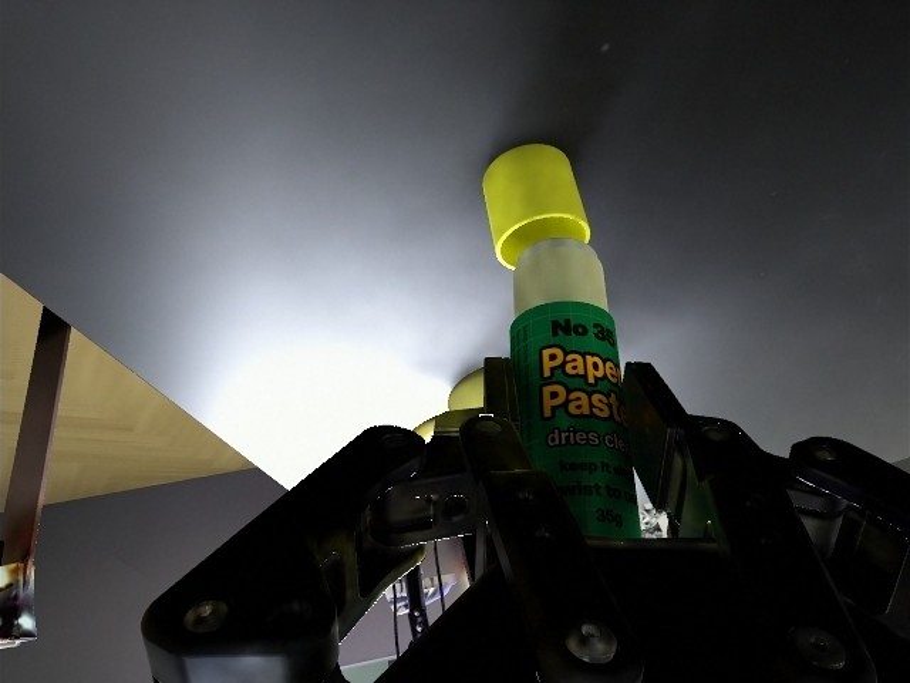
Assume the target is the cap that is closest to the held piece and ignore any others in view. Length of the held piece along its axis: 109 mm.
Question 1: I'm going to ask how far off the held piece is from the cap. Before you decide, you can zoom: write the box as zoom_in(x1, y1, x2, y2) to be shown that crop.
zoom_in(320, 100, 780, 560)
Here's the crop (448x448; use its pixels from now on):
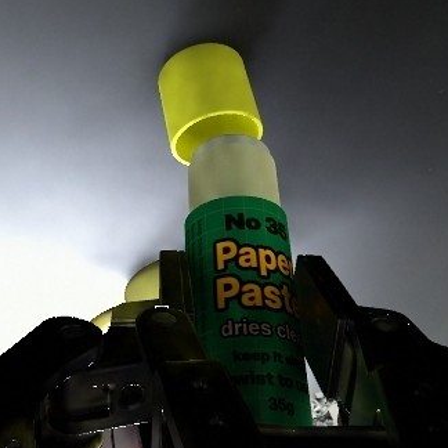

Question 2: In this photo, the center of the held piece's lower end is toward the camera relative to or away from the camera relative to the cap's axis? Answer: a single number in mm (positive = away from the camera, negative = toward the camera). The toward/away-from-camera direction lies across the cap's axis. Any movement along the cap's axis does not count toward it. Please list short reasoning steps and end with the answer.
Leading end at [230, 158], cap at [217, 140]
Gap along the axis ≈ 9.6 mm
Pushed straight in, it lands at [223, 134]
Its miss has a component of 4.8 px toward the camera
Scale that way ≈ 1.74 px/mm
Offset = 4.8 / 1.74 = 2.8 mm
=> -2.8

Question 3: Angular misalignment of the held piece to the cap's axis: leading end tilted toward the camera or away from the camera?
Away

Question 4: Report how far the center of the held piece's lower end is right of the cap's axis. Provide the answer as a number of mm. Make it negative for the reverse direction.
+2.6

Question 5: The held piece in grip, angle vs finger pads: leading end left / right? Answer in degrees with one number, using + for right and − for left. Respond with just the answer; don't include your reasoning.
0

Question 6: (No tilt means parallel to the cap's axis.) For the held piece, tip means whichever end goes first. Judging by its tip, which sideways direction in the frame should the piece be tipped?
Left
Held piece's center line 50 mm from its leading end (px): [241, 303]
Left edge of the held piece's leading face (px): [191, 164]
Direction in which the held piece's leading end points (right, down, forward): [0.03, -0.86, 0.52]
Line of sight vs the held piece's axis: 52°
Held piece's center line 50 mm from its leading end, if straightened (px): [268, 306]
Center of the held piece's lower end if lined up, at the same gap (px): [223, 165]
